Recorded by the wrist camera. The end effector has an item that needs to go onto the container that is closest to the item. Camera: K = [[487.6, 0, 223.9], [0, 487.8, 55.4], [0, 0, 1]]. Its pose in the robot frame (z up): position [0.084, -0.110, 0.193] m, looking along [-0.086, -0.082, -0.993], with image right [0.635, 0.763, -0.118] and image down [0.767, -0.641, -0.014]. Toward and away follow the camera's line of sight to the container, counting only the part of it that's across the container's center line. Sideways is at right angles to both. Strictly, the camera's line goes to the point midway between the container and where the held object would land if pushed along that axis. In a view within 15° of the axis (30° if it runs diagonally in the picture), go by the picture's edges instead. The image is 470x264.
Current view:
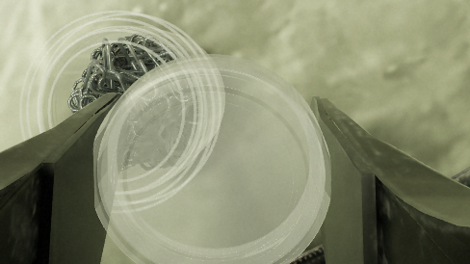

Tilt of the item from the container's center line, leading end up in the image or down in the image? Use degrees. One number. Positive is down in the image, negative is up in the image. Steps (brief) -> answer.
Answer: Leading end at [212, 162]
10 mm back along its center line: [209, 180]
If it were straight, that would be at [206, 170]
The difference has a component of 10.1 px down in the image
At about 4.16 px/mm, that's 10.1 / 4.16 = 2.4 mm
Its back end leans asin(2.4 / 10) = 14° that way, so its leading end points up in the image
Answer: -14
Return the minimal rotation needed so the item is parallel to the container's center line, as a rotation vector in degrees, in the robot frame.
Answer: [-5, -13, 0]
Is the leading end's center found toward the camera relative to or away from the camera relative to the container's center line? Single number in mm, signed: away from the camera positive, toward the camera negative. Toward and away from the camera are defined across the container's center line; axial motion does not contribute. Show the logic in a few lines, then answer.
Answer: Leading end at [212, 162], container at [114, 111]
Gap along the axis ≈ 9.8 mm
Pushed straight on, it lands at [217, 155]
Its miss has a component of 67.1 px toward the camera
Scale that way ≈ 3.41 px/mm
Offset = 67.1 / 3.41 = 19.7 mm
Answer: -19.7
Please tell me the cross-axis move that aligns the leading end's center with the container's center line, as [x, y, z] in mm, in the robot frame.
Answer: [-28.6, -15.6, 0.0]
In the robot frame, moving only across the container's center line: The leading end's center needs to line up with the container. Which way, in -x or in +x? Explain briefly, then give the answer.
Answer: Move down in the image ≈ -25.9 mm, along [0.99, -0.15, 0.00]
Move away from the camera ≈ 19.7 mm, along [-0.15, -0.99, 0.00]
x: -25.9 × 0.99 + 19.7 × -0.15 = -28.6 mm
Answer: -x
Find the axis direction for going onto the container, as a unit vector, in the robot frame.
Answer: [0.00, 0.00, -1.00]
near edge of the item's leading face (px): [310, 107]
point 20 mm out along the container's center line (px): [86, 119]
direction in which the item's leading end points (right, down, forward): [0.04, -0.22, 0.97]
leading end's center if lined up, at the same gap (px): [101, 115]
